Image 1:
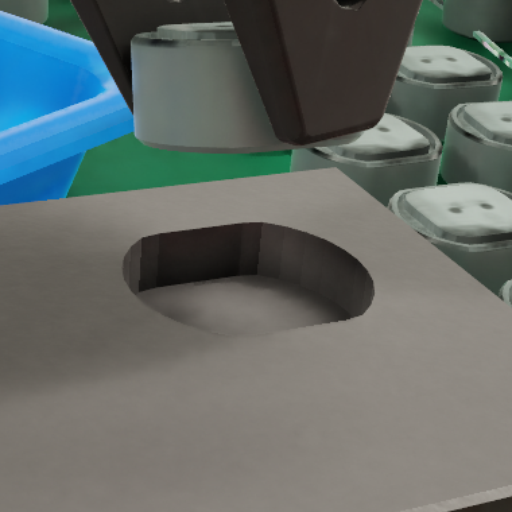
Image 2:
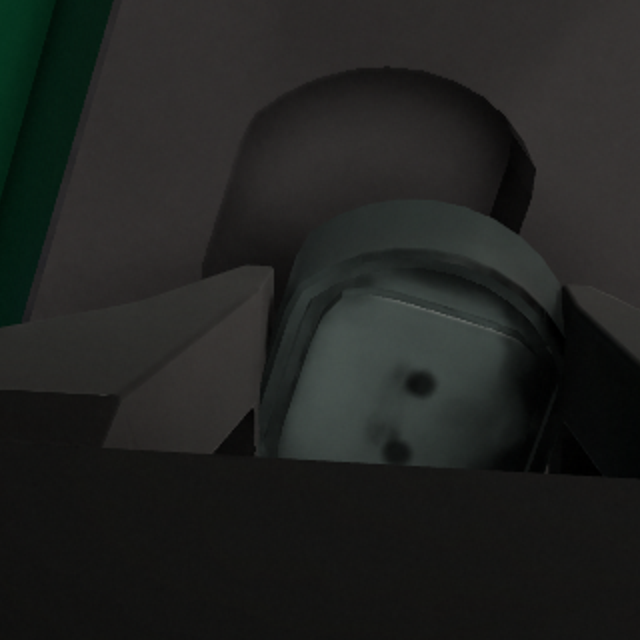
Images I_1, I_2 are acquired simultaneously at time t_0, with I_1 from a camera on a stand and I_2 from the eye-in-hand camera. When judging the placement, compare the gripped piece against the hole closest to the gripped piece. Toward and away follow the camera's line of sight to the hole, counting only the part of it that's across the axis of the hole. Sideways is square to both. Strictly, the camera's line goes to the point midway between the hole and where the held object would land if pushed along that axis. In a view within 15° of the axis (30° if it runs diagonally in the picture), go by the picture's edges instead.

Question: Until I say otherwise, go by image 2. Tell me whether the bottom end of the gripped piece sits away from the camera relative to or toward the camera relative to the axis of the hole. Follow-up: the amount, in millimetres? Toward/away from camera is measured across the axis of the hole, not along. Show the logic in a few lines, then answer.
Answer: Image 2: leading end at (413, 347), hole at (369, 229)
Image 1: leading end at (249, 141), hole at (248, 275)
Let g be the gap along the axis, d the offset away from image 2's camera, and s the offset to the right in image 2
s ≈ -0.9 mm
In image 2 it looks 10.7 mm out along the axis: 0.49 g + 0.87 d = 10.7
In image 1 it looks 16.2 mm out along the axis: 0.89 g - 0.42 d - 0.16 s = 16.2
Solving: g = 18.8 mm, d = 1.7 mm
Answer: 1.7 mm away

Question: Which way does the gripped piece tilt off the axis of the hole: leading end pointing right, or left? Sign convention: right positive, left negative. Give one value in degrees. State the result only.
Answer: 12

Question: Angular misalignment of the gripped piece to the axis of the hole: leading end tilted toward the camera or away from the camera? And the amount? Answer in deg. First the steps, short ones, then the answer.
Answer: Leading end at (413, 347)
10 mm back along its center line: (410, 398)
If it were straight, that would be at (441, 407)
The difference has a component of 19.5 px toward the camera
At about 10.29 px/mm, that's 19.5 / 10.29 = 1.9 mm
Its rear end leans asin(1.9 / 10) = 11° that way, so its leading end points away from the camera
Answer: 11 degrees away
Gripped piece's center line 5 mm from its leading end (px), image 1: (249, 100)
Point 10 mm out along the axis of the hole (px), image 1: (255, 204)
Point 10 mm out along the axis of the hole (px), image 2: (393, 279)
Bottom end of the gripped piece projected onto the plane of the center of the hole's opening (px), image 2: (367, 248)
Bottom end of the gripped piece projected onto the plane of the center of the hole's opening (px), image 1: (236, 278)

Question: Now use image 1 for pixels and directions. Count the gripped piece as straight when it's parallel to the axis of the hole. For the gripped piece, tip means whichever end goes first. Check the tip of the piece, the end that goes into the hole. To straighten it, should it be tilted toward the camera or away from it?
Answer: Away from it

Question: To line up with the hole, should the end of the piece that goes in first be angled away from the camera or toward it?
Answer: away

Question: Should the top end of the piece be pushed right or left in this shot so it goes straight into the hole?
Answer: Right.
